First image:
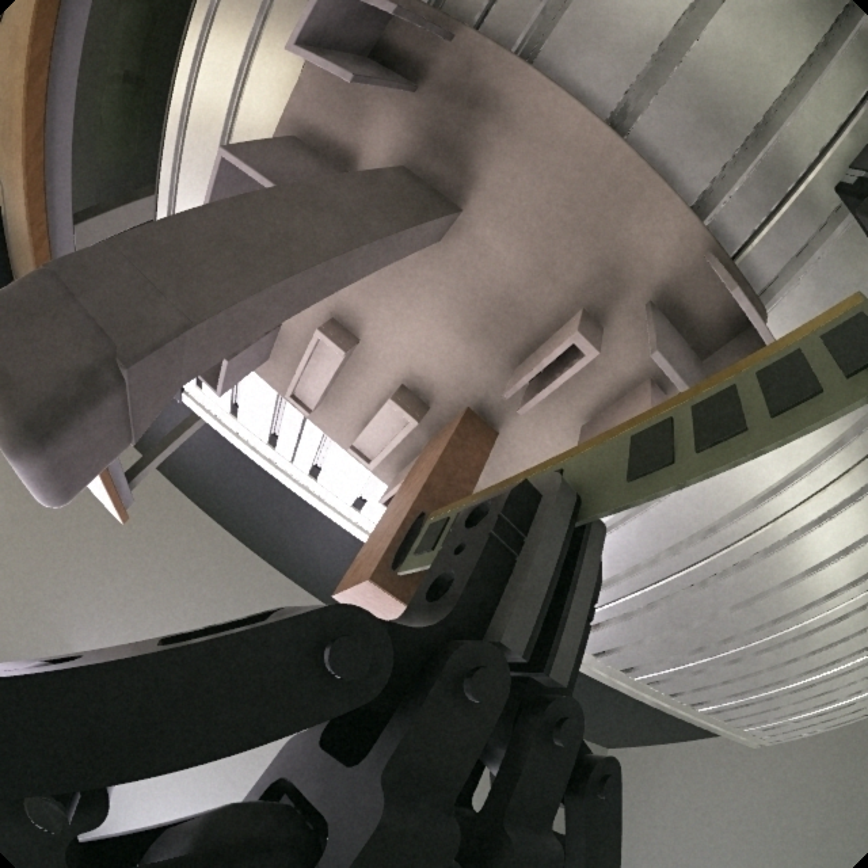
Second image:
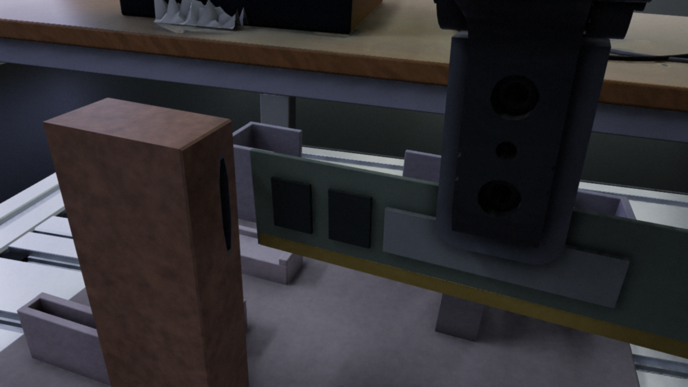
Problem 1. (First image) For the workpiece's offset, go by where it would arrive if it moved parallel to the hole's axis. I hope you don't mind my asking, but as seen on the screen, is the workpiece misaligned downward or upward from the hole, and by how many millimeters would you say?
Downward, 2.0 mm
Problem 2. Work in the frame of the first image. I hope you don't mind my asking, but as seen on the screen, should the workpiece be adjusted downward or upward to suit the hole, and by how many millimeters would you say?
Upward, 2.0 mm
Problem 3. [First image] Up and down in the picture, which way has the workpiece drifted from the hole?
Down
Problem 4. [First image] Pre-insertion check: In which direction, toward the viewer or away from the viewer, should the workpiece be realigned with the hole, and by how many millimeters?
Away from the viewer, 3.8 mm
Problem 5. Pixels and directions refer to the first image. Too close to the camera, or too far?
Too close.
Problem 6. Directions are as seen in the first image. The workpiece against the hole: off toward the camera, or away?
toward the camera
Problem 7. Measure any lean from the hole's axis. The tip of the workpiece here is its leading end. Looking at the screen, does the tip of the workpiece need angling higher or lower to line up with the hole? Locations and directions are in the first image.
Lower
